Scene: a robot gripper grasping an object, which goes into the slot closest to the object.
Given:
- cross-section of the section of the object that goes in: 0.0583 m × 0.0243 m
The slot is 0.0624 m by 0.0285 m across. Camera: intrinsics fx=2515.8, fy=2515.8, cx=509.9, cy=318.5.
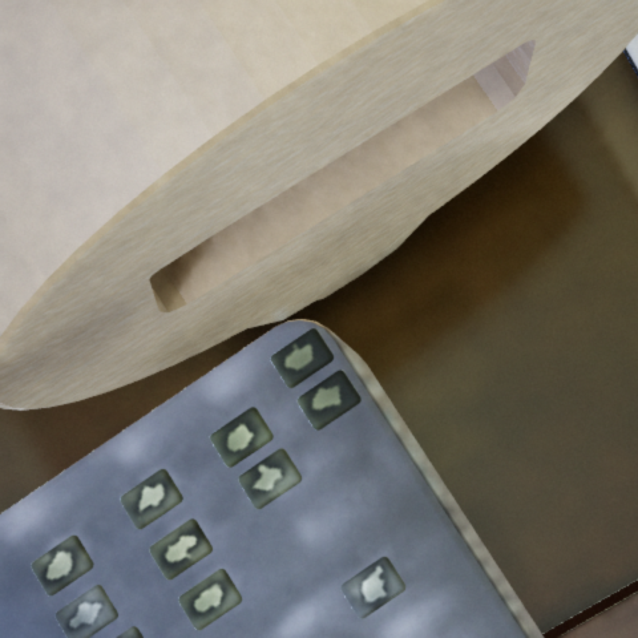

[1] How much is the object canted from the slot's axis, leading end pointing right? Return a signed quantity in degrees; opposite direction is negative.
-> 1
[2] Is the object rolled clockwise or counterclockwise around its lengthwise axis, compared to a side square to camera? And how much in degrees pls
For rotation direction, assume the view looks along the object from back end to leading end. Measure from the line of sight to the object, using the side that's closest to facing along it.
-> 10 degrees counterclockwise
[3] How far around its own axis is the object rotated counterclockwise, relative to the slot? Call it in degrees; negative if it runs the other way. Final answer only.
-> 11
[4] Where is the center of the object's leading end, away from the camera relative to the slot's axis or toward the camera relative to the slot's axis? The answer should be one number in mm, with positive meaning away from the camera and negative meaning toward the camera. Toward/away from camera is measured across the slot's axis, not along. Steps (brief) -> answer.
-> Leading end at (148, 440), slot at (345, 180)
Gap along the axis ≈ 18.1 mm
Pushed straight in, it lands at (76, 327)
Its miss has a component of 23.1 px toward the camera
Scale that way ≈ 1.62 px/mm
Offset = 23.1 / 1.62 = 14.3 mm
Final answer: -14.3
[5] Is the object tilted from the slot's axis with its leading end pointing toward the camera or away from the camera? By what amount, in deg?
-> 7 degrees away
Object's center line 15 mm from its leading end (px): (206, 533)
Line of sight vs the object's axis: 73 degrees
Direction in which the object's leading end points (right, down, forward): [-0.54, -0.80, 0.26]
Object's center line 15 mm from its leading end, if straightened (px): (209, 534)
